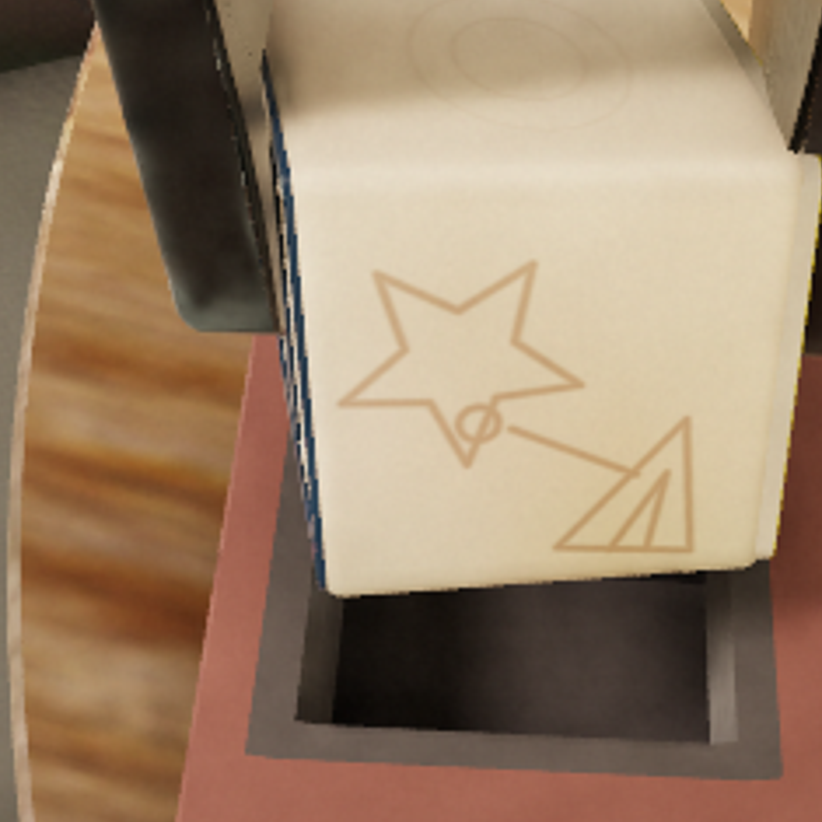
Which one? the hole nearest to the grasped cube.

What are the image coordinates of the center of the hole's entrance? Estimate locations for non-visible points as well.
x=523, y=571
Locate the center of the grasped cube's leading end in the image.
x=514, y=463
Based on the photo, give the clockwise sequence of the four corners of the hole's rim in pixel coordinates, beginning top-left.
x=331, y=415, x=722, y=432, x=737, y=743, x=293, y=731
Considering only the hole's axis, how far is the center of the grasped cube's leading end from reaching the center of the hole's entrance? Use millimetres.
9.9 mm
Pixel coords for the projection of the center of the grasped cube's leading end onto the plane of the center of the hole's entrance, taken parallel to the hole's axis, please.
x=514, y=555
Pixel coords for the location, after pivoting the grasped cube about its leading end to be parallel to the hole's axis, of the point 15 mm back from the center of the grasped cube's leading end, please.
x=514, y=301
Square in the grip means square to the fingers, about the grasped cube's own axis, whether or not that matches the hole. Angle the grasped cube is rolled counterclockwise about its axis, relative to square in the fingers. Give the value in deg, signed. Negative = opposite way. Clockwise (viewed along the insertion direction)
11
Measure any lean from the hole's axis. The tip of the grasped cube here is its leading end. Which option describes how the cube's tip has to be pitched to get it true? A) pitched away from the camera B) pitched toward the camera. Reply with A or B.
A
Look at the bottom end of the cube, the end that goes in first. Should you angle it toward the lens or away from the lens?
away
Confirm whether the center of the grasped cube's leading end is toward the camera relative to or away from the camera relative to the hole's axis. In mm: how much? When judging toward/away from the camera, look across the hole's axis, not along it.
Away, 1.5 mm
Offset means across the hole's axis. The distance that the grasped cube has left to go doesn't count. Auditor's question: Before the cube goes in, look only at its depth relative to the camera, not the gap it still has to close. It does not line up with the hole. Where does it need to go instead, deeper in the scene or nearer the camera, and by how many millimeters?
Nearer the camera, 1.5 mm
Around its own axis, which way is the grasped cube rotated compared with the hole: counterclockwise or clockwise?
Counterclockwise
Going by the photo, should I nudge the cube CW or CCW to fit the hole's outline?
Nudge it 12° CW.
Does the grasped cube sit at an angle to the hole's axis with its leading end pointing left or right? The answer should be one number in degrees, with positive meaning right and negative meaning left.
0
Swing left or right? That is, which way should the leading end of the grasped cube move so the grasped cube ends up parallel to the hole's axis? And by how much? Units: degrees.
0°
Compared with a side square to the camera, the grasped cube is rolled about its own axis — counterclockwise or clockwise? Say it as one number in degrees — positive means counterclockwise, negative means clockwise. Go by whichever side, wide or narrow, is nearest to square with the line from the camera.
10
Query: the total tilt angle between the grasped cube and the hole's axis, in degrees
11°
